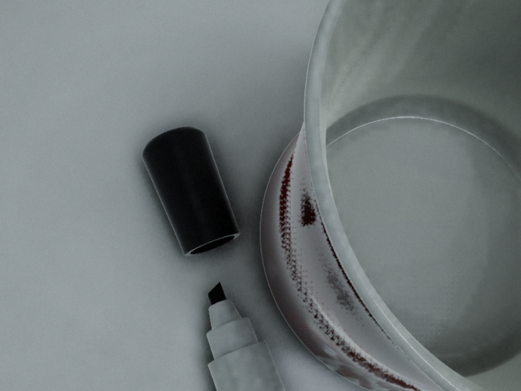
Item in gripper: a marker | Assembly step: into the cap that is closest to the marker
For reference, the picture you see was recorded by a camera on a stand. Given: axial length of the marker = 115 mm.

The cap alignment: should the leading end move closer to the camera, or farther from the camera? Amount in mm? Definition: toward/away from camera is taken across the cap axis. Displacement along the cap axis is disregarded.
1.7 mm closer
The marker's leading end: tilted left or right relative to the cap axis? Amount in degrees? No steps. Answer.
0°
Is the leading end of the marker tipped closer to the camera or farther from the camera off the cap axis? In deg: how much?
8° farther
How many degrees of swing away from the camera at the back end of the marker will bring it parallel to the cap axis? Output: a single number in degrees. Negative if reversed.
8
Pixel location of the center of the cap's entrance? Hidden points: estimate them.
(212, 244)
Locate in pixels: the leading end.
(214, 284)
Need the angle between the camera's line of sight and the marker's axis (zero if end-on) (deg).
77
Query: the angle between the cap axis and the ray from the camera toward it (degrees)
81
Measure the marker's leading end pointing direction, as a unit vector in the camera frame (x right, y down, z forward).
[-0.37, -0.87, 0.33]
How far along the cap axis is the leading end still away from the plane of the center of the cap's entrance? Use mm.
10.3 mm
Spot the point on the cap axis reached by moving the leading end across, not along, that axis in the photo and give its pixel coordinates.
(225, 279)
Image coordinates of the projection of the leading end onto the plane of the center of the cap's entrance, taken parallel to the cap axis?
(201, 249)
